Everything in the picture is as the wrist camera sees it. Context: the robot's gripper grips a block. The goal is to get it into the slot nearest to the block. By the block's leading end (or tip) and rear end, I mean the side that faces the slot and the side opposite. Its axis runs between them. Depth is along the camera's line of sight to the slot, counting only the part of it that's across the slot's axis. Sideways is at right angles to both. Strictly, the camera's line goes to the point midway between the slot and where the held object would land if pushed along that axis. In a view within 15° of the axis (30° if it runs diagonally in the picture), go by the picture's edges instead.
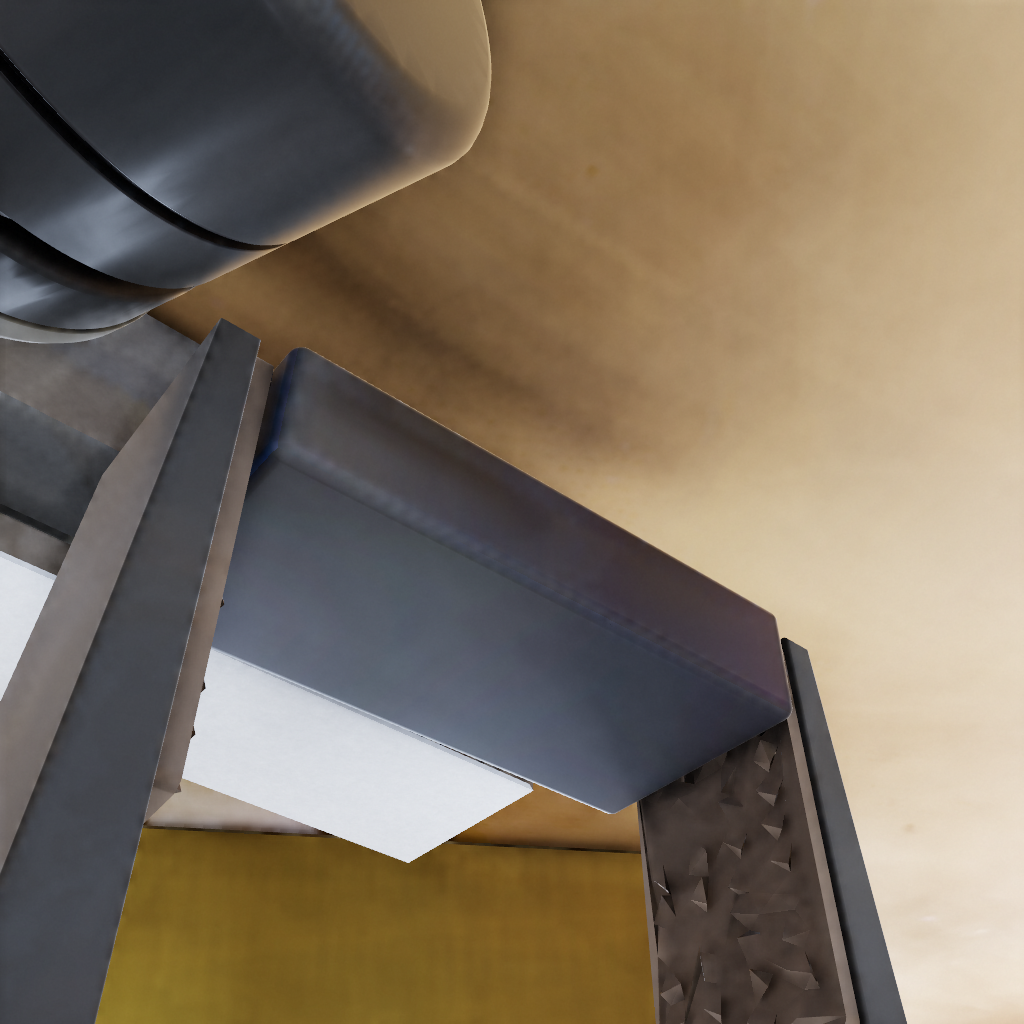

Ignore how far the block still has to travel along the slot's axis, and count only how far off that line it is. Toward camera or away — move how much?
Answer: 3 mm toward the camera.

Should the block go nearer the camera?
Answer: Yes

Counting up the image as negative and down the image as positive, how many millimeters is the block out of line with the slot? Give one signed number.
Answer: +35 mm

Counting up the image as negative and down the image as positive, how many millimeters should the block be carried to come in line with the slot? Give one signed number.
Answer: -35 mm
